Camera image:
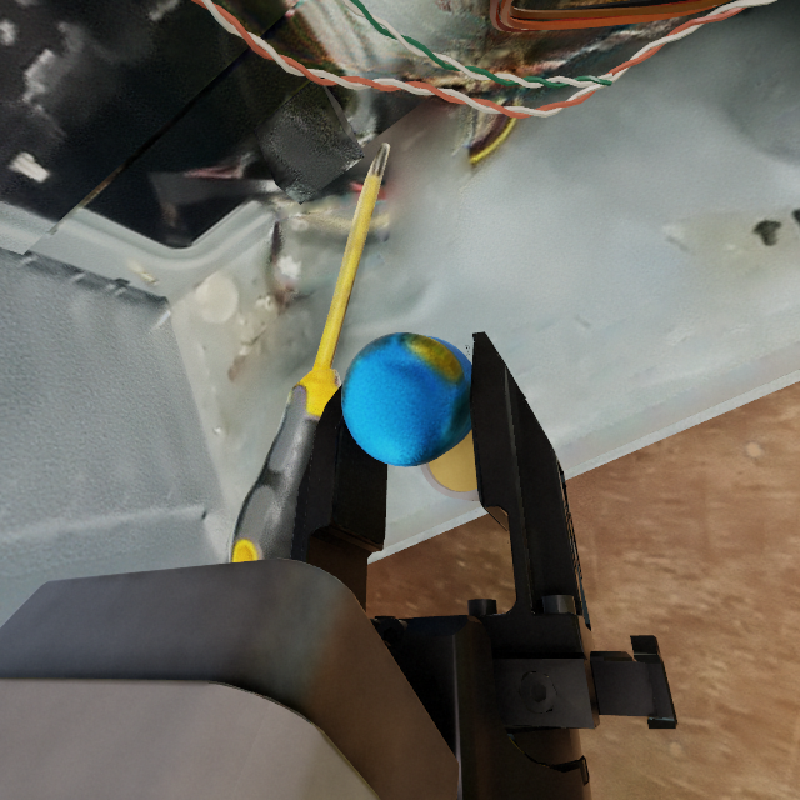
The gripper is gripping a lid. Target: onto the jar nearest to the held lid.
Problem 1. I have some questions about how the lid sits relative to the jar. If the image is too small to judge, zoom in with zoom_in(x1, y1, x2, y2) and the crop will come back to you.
zoom_in(230, 240, 570, 580)
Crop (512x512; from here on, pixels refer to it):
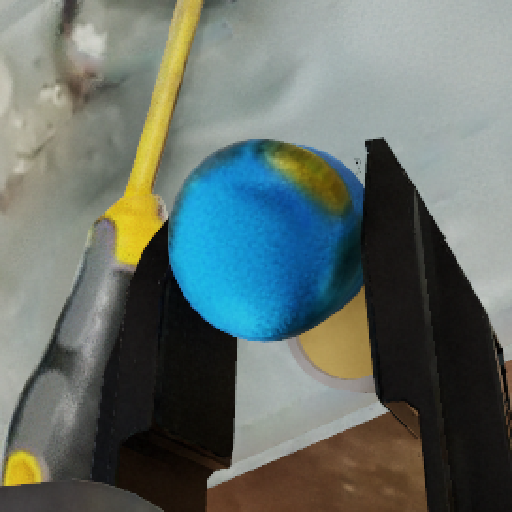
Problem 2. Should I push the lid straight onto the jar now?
No. Tilt the lid's back end 9.2 deg up in the image and 3.5 deg away from the camera, pivoting on its leading end. Shift the lid 15.6 mm down in the image and 7.3 mm towards the camera. Then guide it straight on.
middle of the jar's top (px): (345, 323)
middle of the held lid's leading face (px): (289, 234)
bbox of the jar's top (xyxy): [283, 257, 411, 390]
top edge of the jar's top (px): (354, 258)
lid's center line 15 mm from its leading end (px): (261, 240)
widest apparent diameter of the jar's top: 133 px
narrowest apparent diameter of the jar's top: 125 px
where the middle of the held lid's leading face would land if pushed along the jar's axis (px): (322, 244)
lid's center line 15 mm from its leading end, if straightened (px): (258, 225)
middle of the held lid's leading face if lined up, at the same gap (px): (314, 324)
